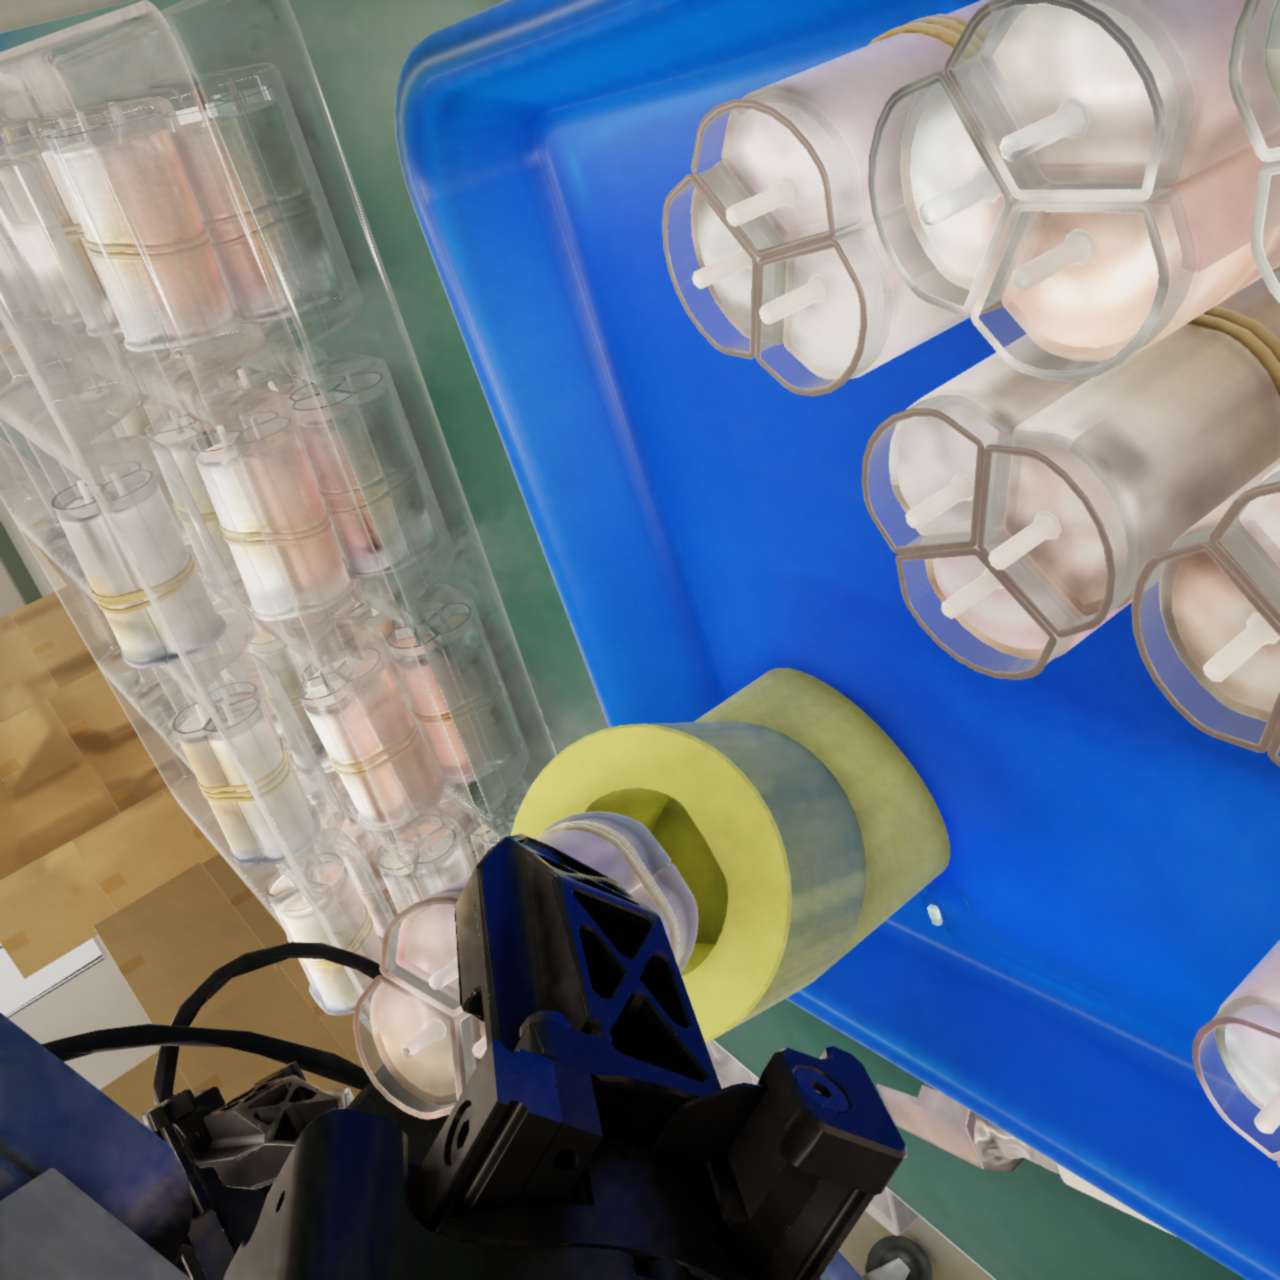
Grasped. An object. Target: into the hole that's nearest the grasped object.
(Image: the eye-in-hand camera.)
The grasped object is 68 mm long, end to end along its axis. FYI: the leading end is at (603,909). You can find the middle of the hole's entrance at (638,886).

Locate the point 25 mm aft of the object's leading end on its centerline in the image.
(554,944)

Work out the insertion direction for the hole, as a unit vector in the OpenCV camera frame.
[0.48, 0.04, 0.88]

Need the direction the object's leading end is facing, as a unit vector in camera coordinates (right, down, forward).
[0.31, -0.04, 0.95]

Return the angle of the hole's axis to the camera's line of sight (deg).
29.6

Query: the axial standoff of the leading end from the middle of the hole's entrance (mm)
10

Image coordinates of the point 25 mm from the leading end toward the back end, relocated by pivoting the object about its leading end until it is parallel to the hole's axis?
(532,930)

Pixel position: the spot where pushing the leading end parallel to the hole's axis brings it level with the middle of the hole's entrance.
(628,902)

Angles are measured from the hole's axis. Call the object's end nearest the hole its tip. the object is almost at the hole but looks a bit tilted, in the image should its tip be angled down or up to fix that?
its tip should be angled down.

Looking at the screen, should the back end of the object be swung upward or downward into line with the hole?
upward

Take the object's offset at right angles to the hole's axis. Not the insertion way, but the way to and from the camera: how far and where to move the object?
3 mm closer to the camera

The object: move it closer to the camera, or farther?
Closer

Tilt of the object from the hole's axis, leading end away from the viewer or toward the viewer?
Away

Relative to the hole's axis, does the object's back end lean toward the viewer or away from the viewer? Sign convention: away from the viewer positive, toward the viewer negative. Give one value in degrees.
-8.0
